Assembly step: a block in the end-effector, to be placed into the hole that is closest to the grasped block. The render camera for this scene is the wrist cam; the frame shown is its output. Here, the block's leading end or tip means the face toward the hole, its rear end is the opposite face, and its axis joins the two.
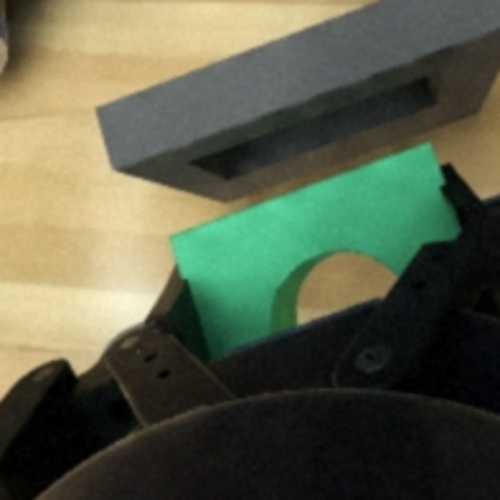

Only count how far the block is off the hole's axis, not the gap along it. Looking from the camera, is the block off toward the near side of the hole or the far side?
Near side

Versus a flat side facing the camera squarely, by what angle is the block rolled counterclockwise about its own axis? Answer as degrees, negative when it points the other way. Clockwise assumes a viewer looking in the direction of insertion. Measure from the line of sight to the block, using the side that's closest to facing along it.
8
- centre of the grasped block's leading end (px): [307, 195]
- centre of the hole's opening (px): [322, 131]
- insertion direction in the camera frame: [-0.32, -0.93, 0.17]
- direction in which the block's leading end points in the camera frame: [-0.33, -0.93, 0.15]
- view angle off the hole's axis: 76 degrees
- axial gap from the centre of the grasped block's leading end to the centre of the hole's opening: 20.3 mm
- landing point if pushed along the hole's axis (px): [286, 130]
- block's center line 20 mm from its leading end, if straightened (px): [330, 261]
